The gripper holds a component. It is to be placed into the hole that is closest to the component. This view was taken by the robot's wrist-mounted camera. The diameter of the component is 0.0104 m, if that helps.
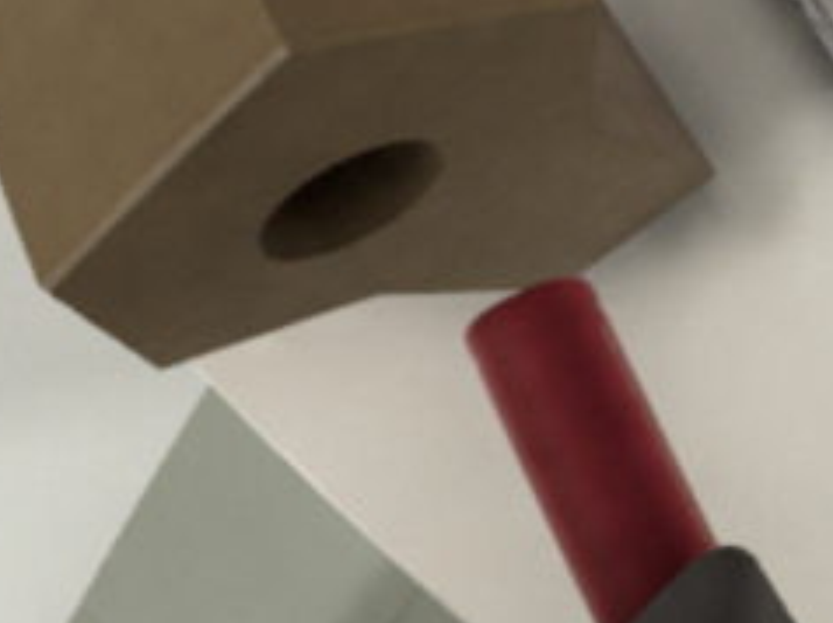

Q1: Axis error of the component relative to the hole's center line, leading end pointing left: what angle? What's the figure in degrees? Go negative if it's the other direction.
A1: -6
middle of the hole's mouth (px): (352, 203)
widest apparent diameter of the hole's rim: 207 px
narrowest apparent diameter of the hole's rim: 78 px
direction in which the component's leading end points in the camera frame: [-0.43, -0.87, 0.22]
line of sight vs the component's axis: 77 deg
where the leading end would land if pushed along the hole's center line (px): (441, 161)
